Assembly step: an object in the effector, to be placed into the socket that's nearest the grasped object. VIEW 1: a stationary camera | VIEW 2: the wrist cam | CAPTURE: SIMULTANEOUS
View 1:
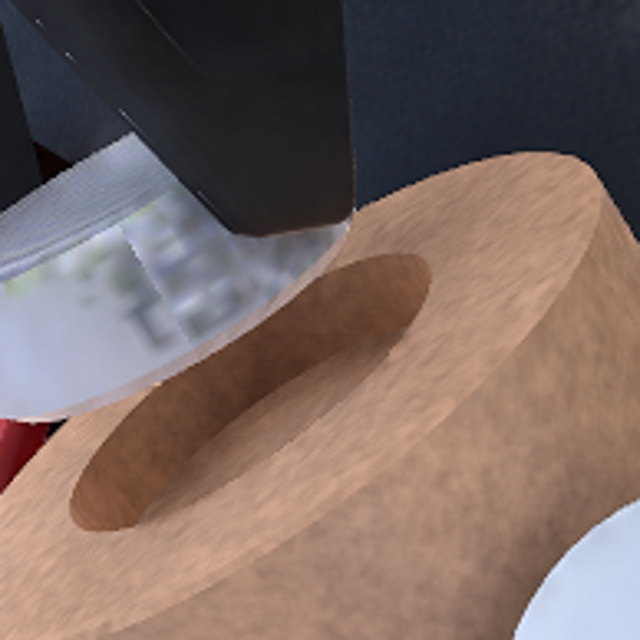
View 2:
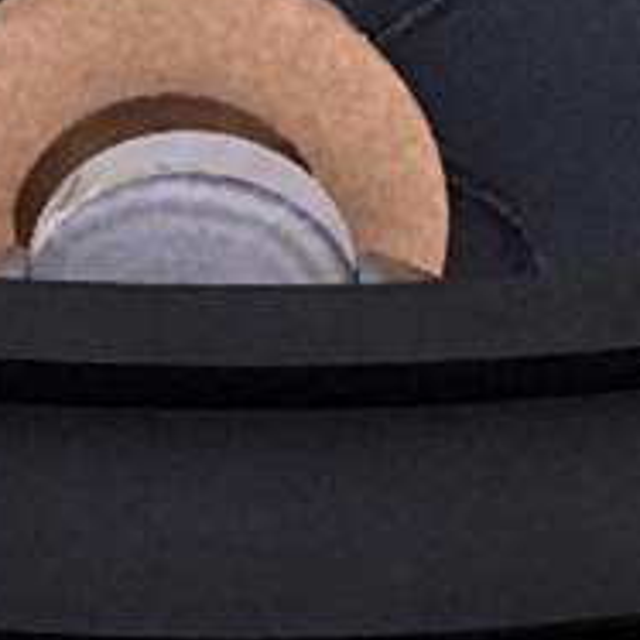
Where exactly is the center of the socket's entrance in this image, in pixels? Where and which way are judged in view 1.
[241, 389]
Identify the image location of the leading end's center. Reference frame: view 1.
[172, 316]
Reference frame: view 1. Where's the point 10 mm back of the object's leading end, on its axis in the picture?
[118, 217]
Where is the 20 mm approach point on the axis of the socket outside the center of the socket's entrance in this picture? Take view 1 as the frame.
[109, 208]
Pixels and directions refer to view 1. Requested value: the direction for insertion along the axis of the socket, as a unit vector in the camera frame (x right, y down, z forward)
[0.60, 0.74, 0.31]
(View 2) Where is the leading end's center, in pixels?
[192, 271]
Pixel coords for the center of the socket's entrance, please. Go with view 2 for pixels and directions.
[170, 243]
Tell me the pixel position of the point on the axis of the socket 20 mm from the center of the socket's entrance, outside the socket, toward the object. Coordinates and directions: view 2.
[181, 307]
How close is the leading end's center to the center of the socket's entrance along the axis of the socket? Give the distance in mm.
8.7 mm
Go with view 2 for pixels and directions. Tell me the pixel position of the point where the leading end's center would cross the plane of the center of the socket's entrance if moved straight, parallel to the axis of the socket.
[187, 245]
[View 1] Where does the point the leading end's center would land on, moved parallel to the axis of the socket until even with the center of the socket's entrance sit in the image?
[228, 392]
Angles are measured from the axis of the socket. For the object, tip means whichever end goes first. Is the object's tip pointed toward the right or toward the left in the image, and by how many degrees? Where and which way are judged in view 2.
Toward the right, 6°
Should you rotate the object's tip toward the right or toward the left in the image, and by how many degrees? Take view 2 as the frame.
Toward the left, 6°
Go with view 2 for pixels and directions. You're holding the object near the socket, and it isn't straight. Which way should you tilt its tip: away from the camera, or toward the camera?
away
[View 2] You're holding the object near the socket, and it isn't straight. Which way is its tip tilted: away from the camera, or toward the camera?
toward
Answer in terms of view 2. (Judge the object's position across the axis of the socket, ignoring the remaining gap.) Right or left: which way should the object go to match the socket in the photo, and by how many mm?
Left, 1.9 mm
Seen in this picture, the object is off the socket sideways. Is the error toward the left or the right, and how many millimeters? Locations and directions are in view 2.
Toward the right, 1.9 mm
